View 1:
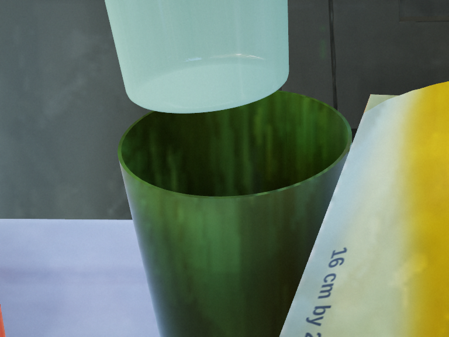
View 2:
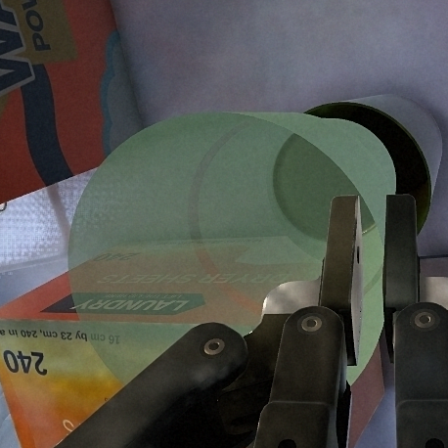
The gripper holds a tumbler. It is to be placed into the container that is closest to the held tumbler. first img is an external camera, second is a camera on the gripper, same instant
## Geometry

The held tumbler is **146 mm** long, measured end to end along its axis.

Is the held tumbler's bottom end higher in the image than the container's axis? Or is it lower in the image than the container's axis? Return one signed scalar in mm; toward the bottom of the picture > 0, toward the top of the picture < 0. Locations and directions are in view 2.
-7.6
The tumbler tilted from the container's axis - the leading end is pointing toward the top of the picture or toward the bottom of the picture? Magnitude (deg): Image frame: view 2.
4.4° down
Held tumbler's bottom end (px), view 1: x=208, y=87
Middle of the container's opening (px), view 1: x=234, y=140
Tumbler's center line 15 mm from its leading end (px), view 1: x=202, y=43
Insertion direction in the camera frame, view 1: [0.08, 0.88, 0.47]
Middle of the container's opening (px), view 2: x=346, y=187
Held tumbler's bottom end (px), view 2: x=334, y=180
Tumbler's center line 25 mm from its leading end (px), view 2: x=323, y=190
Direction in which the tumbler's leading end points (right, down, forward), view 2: [0.18, -0.20, 0.96]
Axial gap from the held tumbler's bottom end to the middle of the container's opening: 18.7 mm
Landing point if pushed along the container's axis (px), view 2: x=345, y=171
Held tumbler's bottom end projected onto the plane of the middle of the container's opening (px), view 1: x=213, y=138
